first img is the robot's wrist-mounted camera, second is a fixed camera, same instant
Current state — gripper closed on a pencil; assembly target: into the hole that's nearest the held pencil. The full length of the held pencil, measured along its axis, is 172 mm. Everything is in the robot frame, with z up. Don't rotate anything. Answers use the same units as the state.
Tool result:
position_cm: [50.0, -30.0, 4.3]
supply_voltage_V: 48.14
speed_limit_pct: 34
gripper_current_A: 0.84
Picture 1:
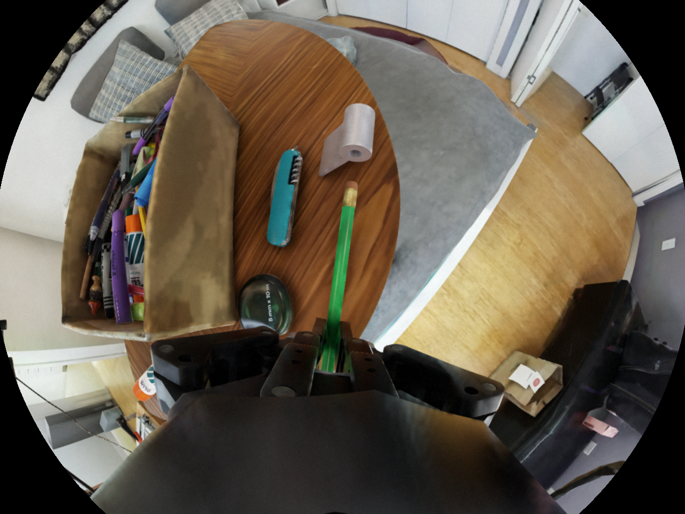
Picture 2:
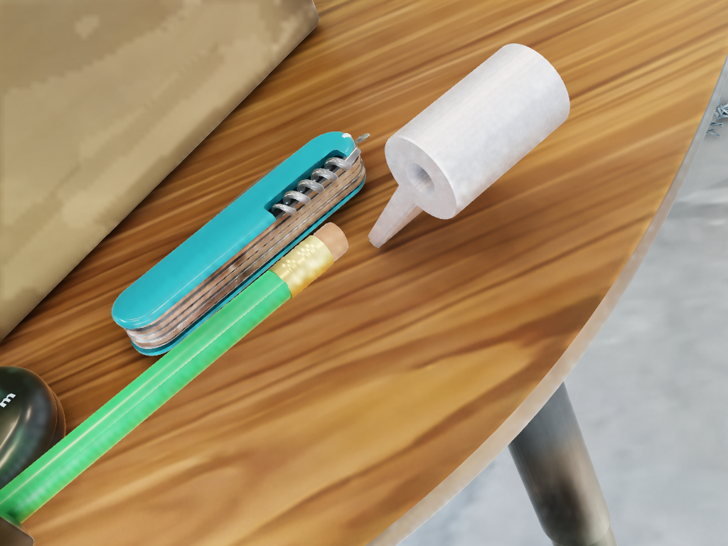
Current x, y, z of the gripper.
[50.0, -30.0, 4.3]
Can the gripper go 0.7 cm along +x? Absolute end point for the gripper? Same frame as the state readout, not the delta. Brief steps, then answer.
Now at [50.0, -30.0, 4.3]
Move by [0.7, 0.0, 0.0]
x: 50.0 + 0.7 = 50.7
y: -30.0 + 0.0 = -30.0
z: 4.3 + 0.0 = 4.3
So: [50.7, -30.0, 4.3]
